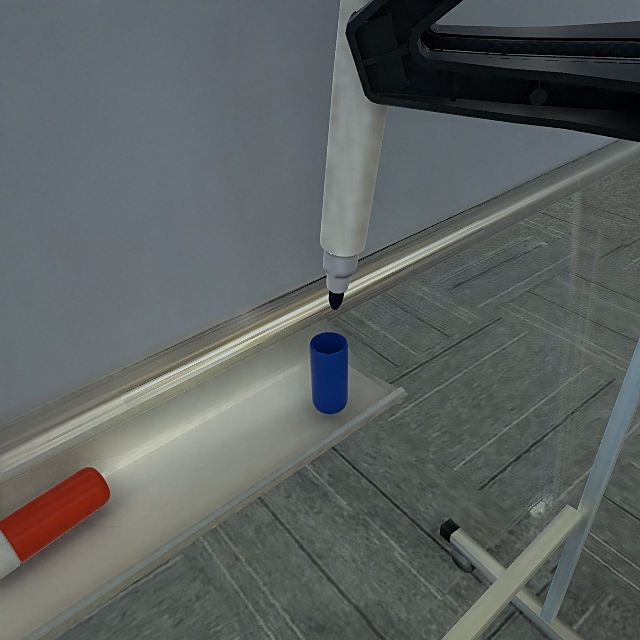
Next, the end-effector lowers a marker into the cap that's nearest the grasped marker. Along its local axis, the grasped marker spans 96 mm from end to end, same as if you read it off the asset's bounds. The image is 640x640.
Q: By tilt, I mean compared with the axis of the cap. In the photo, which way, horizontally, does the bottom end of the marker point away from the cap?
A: Left
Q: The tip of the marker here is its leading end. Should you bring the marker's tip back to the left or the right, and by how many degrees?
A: The right, 5°
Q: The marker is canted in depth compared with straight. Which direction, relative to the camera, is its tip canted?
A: Away from the camera
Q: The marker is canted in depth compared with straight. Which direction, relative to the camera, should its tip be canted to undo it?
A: Toward the camera
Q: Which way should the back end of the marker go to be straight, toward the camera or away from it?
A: Away from the camera, by 6°.
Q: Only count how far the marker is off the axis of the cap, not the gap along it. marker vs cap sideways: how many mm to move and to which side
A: 1.6 mm, left
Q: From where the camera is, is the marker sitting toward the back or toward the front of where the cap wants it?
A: front
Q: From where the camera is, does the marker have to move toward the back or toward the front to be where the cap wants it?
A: back
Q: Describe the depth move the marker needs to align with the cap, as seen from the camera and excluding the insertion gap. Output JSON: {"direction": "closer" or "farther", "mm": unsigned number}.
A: {"direction": "farther", "mm": 1.0}
